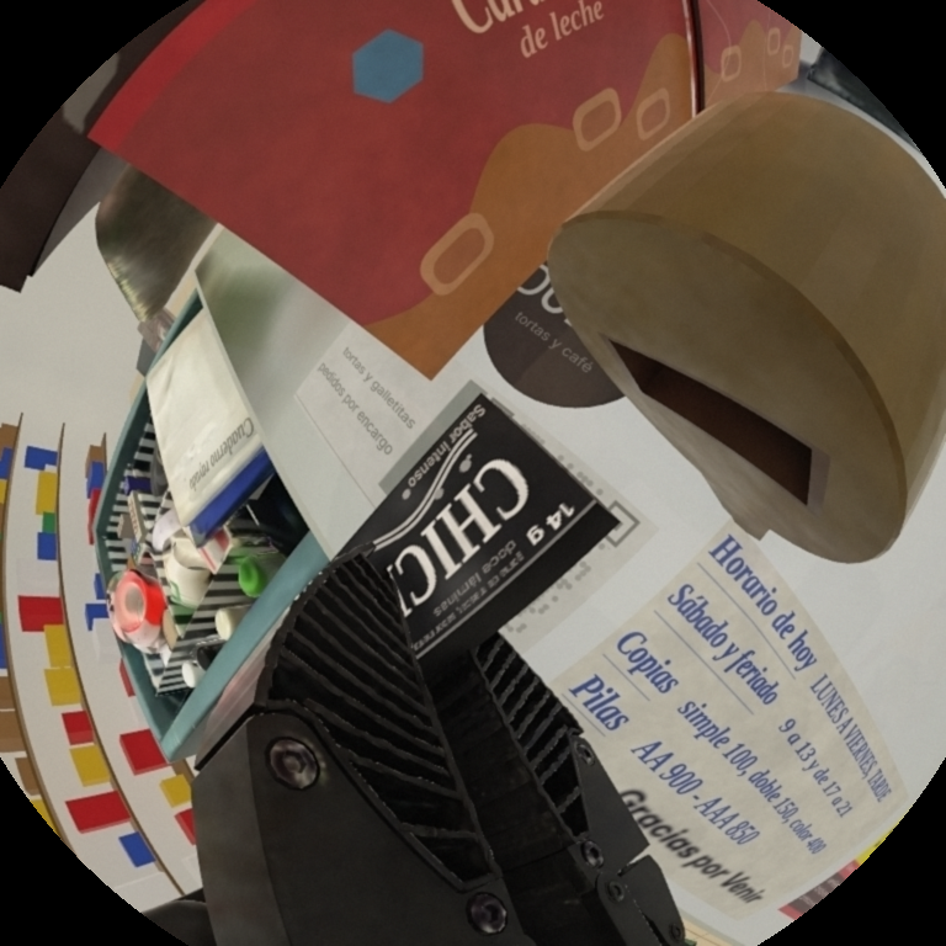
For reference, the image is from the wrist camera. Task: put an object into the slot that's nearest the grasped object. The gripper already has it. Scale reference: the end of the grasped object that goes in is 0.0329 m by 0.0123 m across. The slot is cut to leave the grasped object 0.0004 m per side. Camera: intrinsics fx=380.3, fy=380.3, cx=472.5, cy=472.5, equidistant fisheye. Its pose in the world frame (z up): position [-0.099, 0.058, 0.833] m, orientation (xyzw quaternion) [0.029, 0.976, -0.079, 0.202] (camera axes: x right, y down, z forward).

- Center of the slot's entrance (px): [705, 411]
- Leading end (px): [549, 448]
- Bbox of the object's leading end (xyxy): [485, 387, 621, 521]
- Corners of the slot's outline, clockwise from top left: [608, 338], [812, 449], [807, 506], [641, 392]
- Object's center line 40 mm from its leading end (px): [402, 593]
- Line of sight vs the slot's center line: 70°
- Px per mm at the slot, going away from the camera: 2.7
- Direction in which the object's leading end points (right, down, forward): [0.68, -0.71, -0.18]
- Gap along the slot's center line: 18.3 mm
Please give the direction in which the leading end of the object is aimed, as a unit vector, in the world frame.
[-0.76, -0.65, -0.01]
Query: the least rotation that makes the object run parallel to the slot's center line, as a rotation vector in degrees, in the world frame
[0, 0, 0]
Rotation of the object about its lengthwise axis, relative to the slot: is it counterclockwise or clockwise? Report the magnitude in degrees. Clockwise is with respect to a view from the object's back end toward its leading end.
Clockwise, 11°
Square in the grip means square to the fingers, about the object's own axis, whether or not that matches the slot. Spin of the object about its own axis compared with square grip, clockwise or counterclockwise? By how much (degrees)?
Clockwise, 13°
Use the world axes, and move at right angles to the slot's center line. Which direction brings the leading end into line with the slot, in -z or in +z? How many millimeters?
+z, 14.7 mm
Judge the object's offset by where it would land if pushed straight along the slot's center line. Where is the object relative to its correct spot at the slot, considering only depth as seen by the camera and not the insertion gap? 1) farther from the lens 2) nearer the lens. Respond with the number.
1
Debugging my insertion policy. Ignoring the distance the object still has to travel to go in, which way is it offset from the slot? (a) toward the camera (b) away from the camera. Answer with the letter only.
b
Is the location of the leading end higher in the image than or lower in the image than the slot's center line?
Higher
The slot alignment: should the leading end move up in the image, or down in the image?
Down
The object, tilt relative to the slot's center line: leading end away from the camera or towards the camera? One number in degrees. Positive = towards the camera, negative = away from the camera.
-1
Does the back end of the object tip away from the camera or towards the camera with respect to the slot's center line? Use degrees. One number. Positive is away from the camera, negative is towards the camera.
-1
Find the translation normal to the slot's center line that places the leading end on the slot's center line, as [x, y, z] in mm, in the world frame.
[-10.6, 12.4, 14.7]
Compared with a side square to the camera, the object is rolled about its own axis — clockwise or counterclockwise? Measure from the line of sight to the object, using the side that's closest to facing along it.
Counterclockwise
